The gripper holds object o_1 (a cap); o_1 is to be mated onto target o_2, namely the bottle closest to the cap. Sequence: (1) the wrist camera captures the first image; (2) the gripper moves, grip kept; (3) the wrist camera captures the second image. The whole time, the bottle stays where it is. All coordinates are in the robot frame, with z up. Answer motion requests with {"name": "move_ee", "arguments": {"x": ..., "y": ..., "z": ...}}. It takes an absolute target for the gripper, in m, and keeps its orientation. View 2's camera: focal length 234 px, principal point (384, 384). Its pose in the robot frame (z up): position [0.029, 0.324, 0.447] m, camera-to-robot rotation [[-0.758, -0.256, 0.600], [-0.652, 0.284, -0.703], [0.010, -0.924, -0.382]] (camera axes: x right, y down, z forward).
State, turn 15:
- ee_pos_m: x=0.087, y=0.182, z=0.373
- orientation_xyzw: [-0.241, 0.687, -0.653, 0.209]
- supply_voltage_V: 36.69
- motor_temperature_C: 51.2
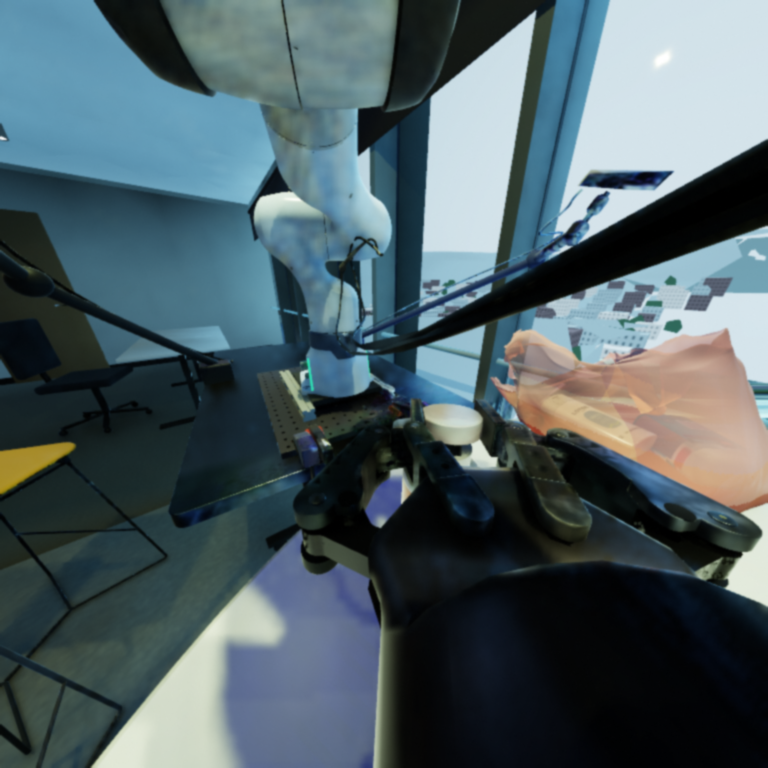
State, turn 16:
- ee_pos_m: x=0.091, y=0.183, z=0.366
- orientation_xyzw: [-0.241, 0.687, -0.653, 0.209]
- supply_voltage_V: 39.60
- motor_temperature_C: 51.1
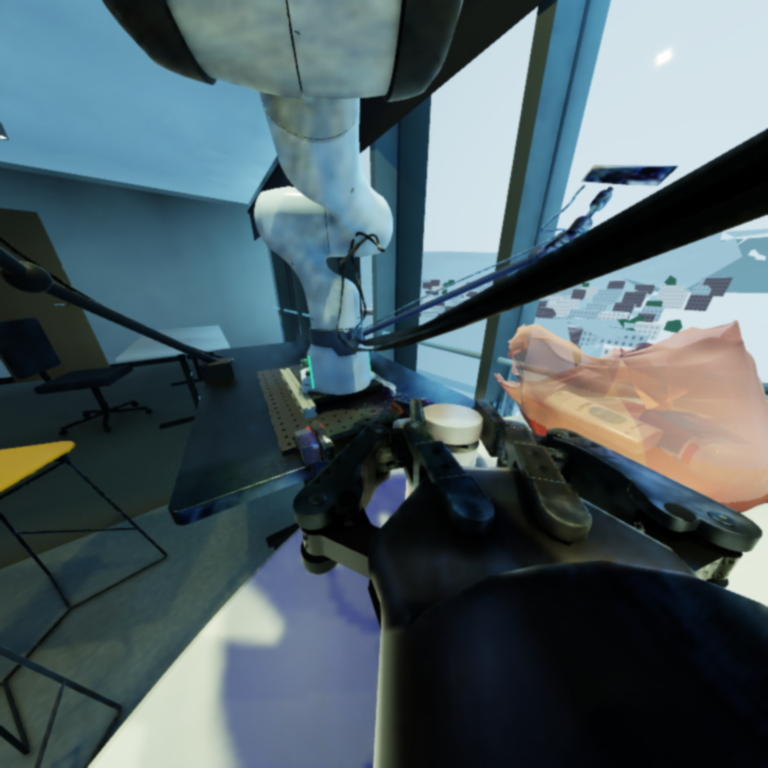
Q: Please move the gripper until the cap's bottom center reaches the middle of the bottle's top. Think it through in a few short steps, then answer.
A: Now at x=0.091, y=0.183, z=0.366
Move by x=-0.002, y=0.000, z=-0.004
x: 0.091 - 0.002 = 0.089
y: 0.183 + 0.000 = 0.183
z: 0.366 - 0.004 = 0.362
Final answer: {"name": "move_ee", "arguments": {"x": 0.089, "y": 0.183, "z": 0.362}}
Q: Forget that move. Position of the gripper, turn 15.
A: x=0.087, y=0.182, z=0.373
